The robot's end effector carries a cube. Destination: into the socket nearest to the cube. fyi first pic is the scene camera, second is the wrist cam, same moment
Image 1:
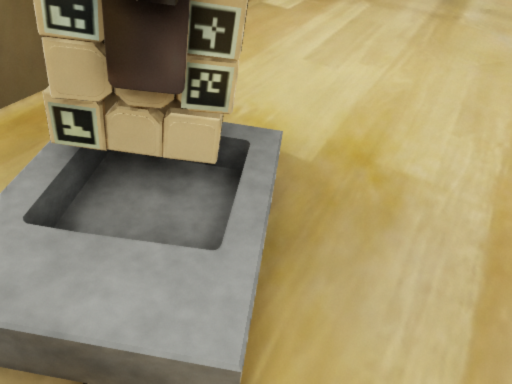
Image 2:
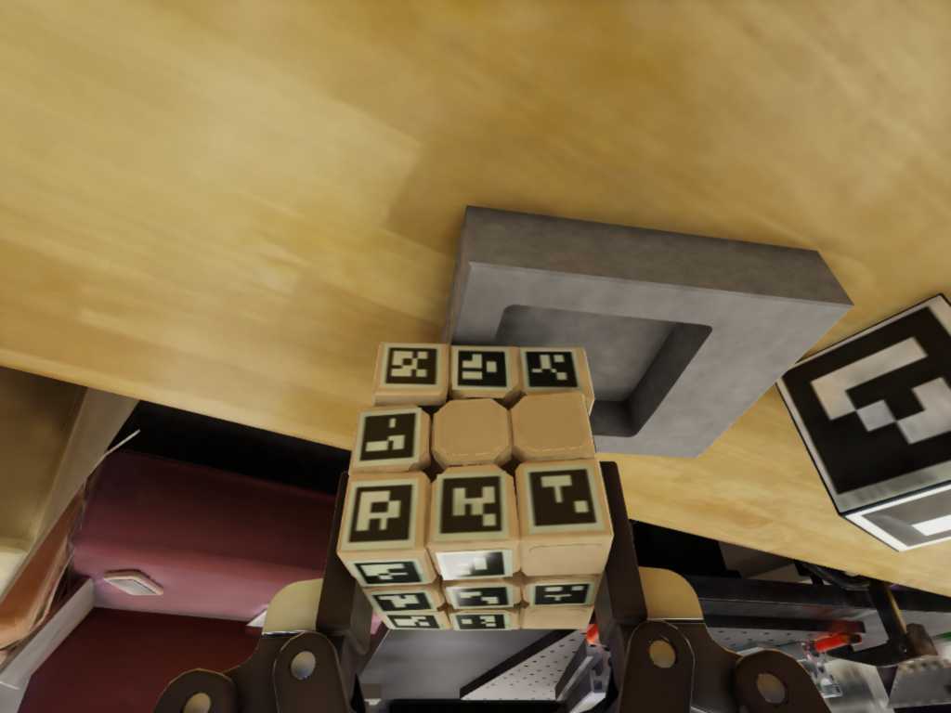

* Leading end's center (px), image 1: (151, 115)
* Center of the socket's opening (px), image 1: (152, 175)
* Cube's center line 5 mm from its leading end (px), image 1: (151, 104)
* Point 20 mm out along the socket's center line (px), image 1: (147, 125)
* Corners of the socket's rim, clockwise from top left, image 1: (104, 117), (251, 140), (219, 256), (18, 222)
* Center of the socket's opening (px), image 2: (580, 382)
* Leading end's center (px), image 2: (480, 405)
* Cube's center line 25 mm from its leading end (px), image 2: (482, 477)
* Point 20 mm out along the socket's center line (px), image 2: (591, 438)
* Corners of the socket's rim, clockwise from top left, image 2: (505, 303), (722, 325), (633, 437), (467, 427)
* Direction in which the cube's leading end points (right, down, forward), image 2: [-0.02, -0.73, 0.69]
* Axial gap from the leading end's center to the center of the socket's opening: 4.6 mm
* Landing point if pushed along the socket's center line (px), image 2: (479, 393)
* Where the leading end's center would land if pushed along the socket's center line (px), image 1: (152, 125)
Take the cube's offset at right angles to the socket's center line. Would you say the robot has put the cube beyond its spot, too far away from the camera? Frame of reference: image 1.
Yes
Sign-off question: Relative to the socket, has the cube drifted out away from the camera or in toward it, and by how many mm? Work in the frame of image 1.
Out away from the camera, 31.4 mm
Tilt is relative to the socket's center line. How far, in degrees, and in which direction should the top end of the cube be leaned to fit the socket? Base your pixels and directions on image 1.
4° to the left
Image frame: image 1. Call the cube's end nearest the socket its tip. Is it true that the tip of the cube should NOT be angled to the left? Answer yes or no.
yes
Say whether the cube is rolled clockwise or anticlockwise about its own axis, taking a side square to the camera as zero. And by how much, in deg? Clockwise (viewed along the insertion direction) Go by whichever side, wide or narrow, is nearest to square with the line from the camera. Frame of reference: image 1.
12° clockwise
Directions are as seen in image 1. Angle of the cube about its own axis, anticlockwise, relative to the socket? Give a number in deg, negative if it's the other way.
7
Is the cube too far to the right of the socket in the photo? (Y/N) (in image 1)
Y
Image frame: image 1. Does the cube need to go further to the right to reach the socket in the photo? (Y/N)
N
